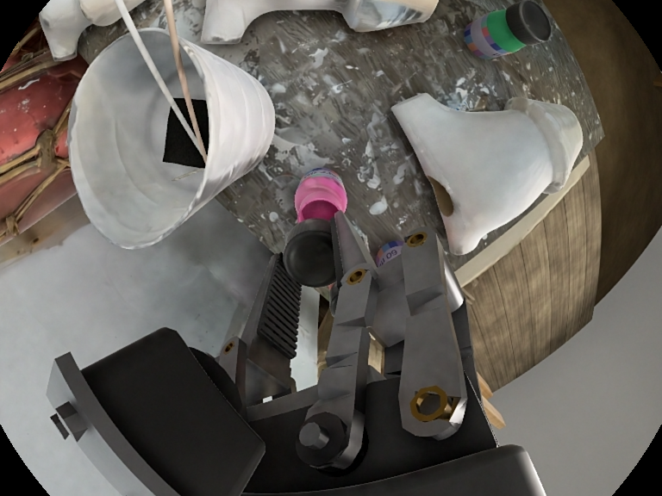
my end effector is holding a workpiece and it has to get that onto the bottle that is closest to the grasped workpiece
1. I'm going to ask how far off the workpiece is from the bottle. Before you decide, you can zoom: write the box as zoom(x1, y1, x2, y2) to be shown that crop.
zoom(250, 190, 370, 310)
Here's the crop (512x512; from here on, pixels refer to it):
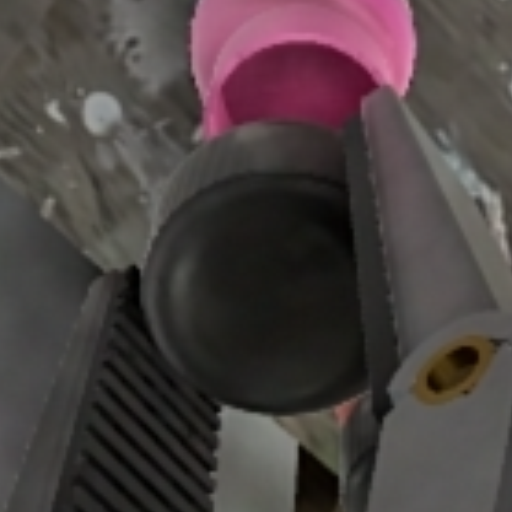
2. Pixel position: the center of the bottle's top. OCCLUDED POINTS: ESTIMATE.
(300, 126)
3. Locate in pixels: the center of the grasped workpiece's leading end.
(283, 240)
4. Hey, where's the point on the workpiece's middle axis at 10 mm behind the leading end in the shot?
(283, 276)
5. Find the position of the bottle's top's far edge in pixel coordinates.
(296, 215)
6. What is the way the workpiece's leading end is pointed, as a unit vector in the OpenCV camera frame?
[-0.04, -0.46, 0.89]
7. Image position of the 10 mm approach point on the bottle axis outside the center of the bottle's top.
(299, 152)
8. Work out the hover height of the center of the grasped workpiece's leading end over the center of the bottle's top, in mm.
15.1
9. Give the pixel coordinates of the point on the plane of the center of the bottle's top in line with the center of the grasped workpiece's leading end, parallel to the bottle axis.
(286, 195)
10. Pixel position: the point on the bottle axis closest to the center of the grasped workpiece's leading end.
(299, 166)
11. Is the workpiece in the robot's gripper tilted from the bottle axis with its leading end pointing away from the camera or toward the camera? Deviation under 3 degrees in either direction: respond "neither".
neither
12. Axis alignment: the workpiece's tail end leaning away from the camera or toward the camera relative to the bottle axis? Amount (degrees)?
1 degree away
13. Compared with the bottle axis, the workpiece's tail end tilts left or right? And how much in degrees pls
1 degree right
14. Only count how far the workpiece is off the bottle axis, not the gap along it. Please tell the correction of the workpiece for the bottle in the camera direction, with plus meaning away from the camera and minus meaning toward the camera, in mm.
-10.9 mm
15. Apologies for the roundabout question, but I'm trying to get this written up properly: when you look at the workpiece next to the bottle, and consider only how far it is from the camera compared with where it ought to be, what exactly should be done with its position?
Move it closer to the camera
